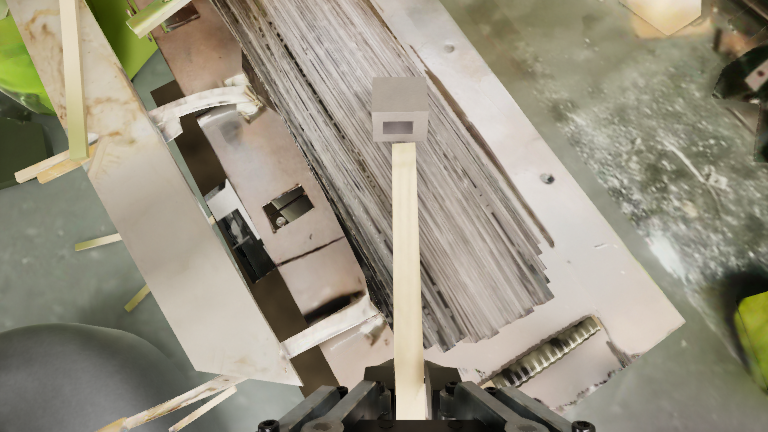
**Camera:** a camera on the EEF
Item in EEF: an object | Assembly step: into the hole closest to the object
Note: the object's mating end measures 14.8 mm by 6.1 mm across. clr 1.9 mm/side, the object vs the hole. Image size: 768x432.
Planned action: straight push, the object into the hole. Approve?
No. Tilt the object's back end 12° towards the camera, pivoting on its leading end. Roll it 7° clockwise, as seen from its back end. Shift the object 3.3 mm left and 12.2 mm towards the camera. Then guide it straight in.

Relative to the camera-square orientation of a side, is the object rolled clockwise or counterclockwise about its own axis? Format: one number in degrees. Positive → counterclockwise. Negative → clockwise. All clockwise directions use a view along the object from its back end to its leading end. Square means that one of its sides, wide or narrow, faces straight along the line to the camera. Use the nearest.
+5
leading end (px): [403, 145]
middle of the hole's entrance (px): [397, 127]
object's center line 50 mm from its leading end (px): [405, 218]
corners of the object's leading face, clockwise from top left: [391, 144], [415, 142], [415, 147], [392, 149]
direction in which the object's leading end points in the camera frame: [0.00, -0.90, 0.43]
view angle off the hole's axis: 41°
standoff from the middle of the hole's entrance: 2.9 mm
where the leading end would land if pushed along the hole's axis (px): [403, 142]
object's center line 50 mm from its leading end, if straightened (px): [405, 208]
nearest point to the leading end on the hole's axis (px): [397, 131]
